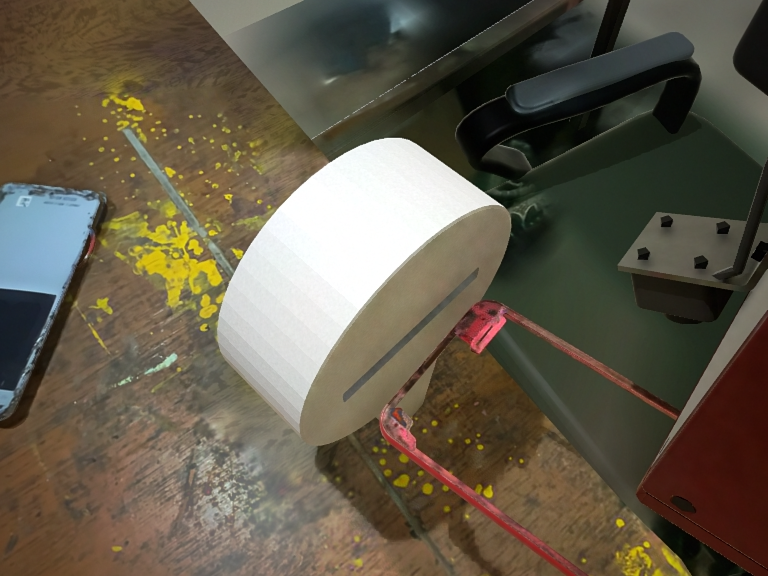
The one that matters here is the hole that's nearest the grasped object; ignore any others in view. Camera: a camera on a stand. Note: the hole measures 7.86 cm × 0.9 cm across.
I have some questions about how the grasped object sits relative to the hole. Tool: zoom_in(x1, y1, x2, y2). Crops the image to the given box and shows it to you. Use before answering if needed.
zoom_in(220, 106, 690, 576)
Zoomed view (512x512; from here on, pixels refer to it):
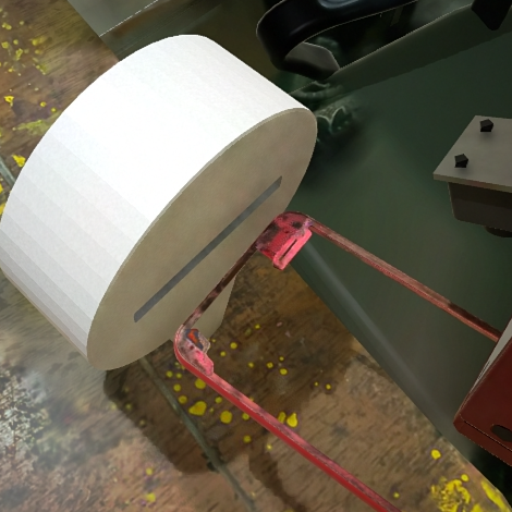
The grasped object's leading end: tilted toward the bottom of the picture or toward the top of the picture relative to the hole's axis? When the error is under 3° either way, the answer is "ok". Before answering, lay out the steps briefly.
Leading end at (228, 272)
50 mm back along its center line: (349, 353)
If it were straight, that would be at (338, 368)
The difference has a component of 18.3 px toward the top of the picture
At about 2.99 px/mm, that's 18.3 / 2.99 = 6.1 mm
Its tail end leans asin(6.1 / 50) = 7° that way, so its leading end points toward the bottom of the picture
Final answer: Down
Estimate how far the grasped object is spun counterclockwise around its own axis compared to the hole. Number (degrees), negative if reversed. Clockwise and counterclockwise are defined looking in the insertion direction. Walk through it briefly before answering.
Across its leading end, its midline runs from (170, 339) to (279, 213)
Matched to the hole, that would run from (171, 342) to (280, 208)
So it's rolled about 5° clockwise
Final answer: -5
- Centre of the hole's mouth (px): (211, 246)
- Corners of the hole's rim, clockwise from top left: (133, 314), (282, 174), (280, 186), (134, 323)
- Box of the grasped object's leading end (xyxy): [170, 208, 280, 343]
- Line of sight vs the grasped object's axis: 75°
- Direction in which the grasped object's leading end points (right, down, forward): [-0.78, -0.50, 0.37]
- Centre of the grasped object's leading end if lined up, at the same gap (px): (234, 265)
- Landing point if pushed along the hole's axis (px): (205, 252)
